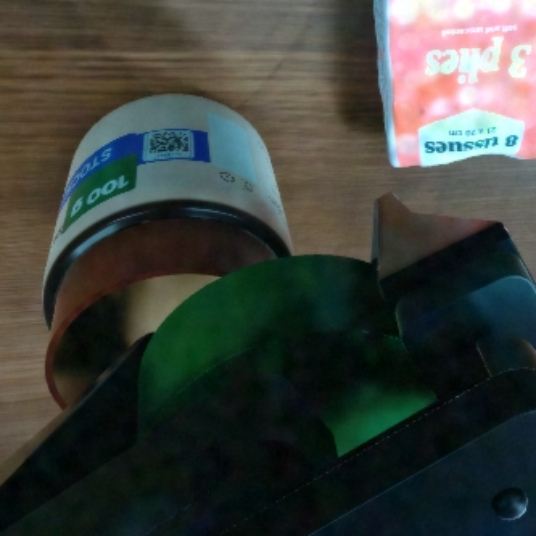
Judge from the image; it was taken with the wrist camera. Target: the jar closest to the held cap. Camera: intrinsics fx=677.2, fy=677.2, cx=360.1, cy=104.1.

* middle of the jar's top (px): (177, 361)
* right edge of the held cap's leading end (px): (428, 341)
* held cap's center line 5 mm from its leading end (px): (294, 384)
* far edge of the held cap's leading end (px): (294, 456)
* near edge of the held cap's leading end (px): (286, 256)
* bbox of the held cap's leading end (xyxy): [138, 253, 428, 460]
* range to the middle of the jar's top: 18.2 cm
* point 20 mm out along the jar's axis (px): (178, 434)
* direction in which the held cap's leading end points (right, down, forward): [-0.24, -0.48, 0.84]
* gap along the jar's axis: 12.9 mm
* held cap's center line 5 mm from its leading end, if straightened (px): (294, 384)
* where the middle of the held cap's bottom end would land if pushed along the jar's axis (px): (282, 324)
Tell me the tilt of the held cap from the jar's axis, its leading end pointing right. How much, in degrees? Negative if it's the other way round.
0
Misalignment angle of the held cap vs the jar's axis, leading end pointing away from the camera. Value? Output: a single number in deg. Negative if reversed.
0
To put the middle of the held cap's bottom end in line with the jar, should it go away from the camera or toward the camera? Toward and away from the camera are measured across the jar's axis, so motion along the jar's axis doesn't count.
away
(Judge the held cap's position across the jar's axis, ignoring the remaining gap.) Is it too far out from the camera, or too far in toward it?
Too far in toward the camera, 6.4 mm.
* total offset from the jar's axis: 26.8 mm
